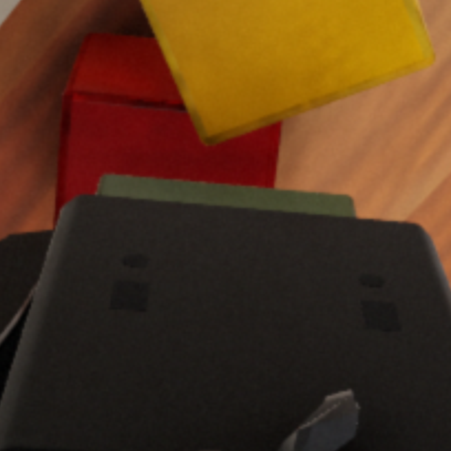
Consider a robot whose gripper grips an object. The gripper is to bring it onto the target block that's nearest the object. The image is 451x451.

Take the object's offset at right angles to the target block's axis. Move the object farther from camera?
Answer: Yes
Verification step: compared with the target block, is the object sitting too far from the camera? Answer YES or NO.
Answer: NO
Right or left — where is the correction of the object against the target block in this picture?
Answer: Left
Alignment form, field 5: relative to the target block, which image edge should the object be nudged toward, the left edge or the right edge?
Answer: Left edge
